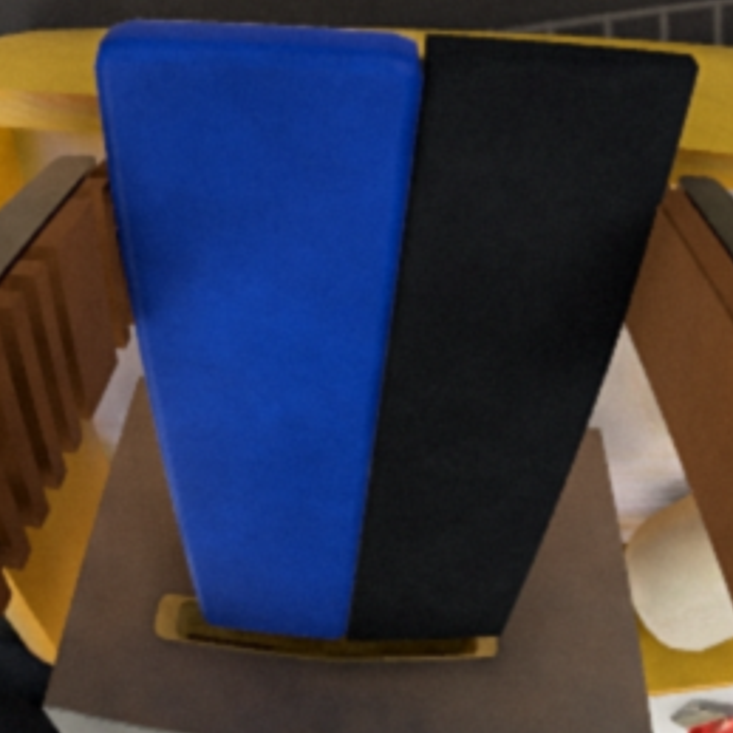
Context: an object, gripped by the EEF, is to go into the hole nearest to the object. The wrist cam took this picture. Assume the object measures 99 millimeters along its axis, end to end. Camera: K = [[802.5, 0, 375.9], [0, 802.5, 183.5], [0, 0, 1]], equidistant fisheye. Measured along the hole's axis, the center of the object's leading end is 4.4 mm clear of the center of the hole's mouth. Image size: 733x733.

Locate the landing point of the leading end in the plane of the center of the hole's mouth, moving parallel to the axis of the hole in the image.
[352, 638]
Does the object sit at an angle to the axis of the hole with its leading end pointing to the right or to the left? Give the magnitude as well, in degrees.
4° right
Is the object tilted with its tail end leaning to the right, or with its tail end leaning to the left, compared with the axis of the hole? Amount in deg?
4° left
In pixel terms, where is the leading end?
[355, 628]
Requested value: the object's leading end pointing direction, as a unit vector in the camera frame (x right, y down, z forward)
[-0.07, 0.82, 0.57]
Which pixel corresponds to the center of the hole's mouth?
[328, 638]
